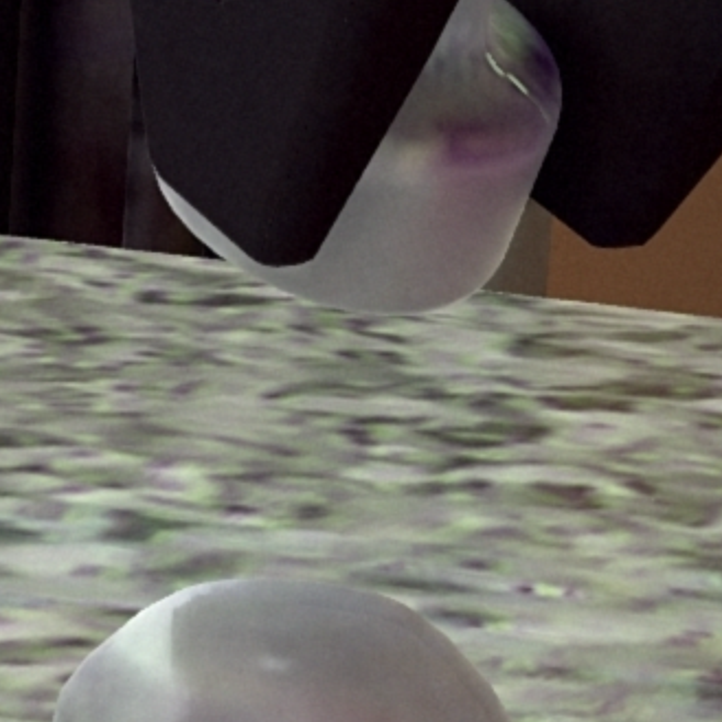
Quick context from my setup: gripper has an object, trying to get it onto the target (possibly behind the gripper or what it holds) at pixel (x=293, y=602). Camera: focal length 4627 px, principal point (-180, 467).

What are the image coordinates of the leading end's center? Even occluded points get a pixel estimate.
(322, 203)
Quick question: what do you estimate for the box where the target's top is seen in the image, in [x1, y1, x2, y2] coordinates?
[158, 567, 430, 639]
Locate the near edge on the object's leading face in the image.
(292, 304)
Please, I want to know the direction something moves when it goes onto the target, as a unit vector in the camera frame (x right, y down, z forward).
[-0.04, 0.97, 0.23]
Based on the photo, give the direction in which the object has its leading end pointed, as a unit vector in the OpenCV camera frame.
[-0.26, 0.74, 0.62]
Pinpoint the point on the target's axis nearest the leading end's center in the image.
(322, 202)
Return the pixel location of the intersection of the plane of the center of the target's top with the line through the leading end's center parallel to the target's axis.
(294, 603)
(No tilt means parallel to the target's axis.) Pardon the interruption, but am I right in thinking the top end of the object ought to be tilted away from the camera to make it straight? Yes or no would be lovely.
Yes
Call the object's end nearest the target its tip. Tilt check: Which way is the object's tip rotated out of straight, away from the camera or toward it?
The tip is rotated 25° away from the camera.
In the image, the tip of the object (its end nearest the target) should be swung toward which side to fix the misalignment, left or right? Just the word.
right
